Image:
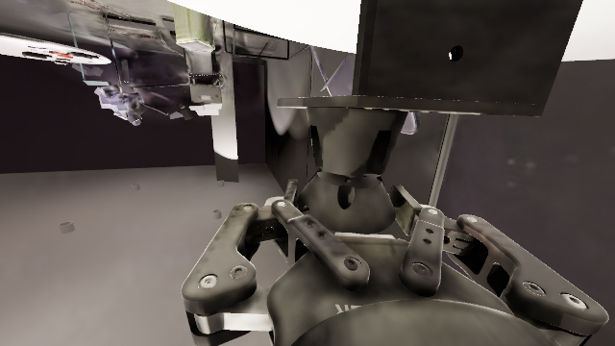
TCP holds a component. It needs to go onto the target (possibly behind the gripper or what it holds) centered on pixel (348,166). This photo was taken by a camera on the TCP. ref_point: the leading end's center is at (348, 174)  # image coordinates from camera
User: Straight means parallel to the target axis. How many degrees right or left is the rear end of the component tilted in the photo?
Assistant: 2° left.
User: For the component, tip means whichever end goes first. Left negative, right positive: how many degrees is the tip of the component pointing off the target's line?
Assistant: 2°
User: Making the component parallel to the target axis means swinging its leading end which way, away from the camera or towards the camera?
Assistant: away
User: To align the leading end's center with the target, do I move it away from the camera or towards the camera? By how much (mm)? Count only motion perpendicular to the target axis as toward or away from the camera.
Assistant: Unclear from this view: probably between 17.0 mm towards and 4.0 mm towards. I'd look again from closer, or from another side.
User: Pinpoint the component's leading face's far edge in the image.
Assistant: (349, 163)
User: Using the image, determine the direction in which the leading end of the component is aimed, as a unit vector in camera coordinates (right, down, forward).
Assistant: [0.05, -0.92, -0.38]
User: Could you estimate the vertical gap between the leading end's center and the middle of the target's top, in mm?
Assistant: 7.7 mm
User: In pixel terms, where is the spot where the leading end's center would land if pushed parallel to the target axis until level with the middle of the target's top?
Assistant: (349, 164)
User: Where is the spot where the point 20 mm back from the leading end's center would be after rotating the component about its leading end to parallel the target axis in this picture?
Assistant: (346, 199)
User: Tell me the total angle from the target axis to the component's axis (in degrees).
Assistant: 6°
